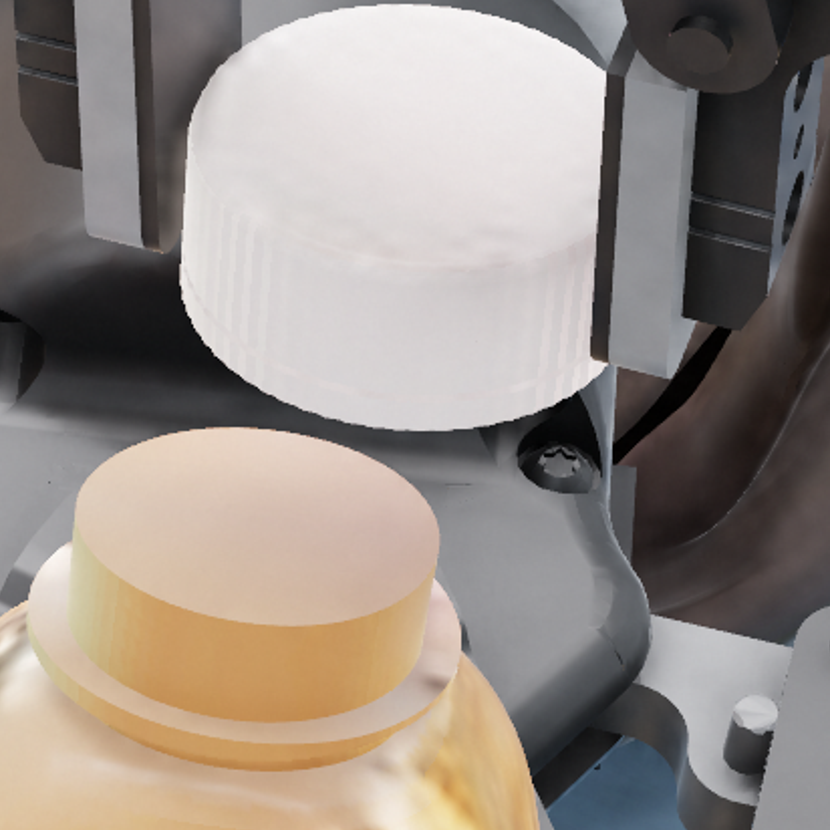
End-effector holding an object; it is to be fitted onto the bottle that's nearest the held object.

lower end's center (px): [406, 290]
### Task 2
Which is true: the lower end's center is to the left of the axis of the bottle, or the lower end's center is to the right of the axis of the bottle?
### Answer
right
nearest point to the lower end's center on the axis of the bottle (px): [289, 276]
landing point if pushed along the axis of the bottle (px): [373, 537]
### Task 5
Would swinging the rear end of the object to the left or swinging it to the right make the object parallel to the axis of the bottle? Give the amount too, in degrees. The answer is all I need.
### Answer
right, 2°
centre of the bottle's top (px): [259, 523]
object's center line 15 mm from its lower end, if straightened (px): [426, 137]
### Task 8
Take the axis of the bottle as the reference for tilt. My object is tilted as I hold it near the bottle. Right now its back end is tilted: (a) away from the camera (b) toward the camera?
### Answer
b
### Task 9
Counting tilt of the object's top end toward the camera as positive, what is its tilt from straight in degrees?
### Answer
8°
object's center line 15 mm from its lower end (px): [418, 149]
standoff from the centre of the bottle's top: 25 mm
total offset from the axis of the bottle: 10 mm
